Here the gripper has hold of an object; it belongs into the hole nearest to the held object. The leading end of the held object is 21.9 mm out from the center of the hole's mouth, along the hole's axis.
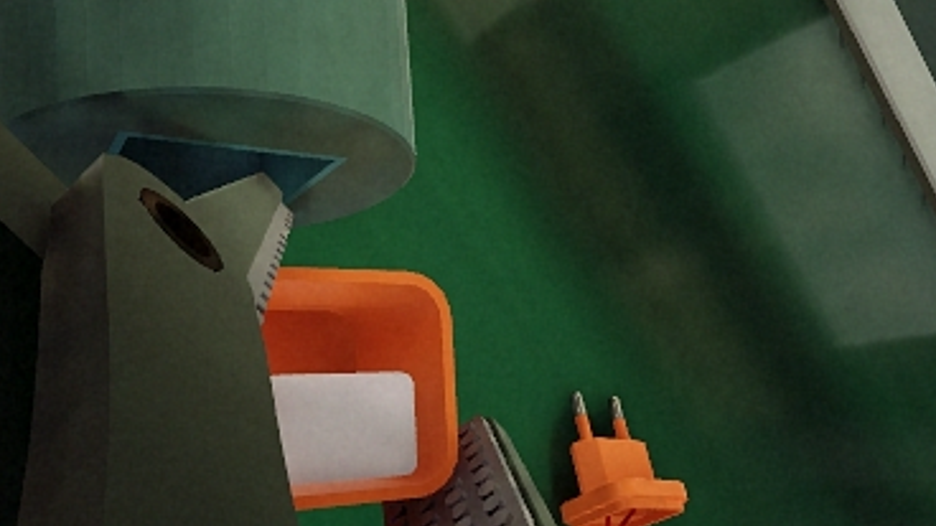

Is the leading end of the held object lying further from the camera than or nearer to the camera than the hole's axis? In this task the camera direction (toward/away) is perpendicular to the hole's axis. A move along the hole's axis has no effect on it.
Nearer

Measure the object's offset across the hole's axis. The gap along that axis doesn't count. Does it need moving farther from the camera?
Yes.

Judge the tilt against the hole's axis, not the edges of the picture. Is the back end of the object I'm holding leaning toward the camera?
No.

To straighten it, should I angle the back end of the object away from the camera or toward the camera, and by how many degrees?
Toward the camera, 2 degrees

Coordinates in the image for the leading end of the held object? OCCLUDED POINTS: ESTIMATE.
(306, 287)

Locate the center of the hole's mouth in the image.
(207, 182)

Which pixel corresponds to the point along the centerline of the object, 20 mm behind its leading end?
(311, 413)

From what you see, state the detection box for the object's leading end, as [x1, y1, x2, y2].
[194, 266, 433, 302]

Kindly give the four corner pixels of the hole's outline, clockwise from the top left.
(128, 136), (335, 160), (264, 215), (91, 201)

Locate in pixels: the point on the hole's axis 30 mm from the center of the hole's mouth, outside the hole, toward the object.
(215, 352)

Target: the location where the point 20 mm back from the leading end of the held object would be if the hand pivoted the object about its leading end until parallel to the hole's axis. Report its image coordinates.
(313, 413)

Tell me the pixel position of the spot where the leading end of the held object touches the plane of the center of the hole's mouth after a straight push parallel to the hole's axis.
(298, 152)

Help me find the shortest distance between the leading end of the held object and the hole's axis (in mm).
21
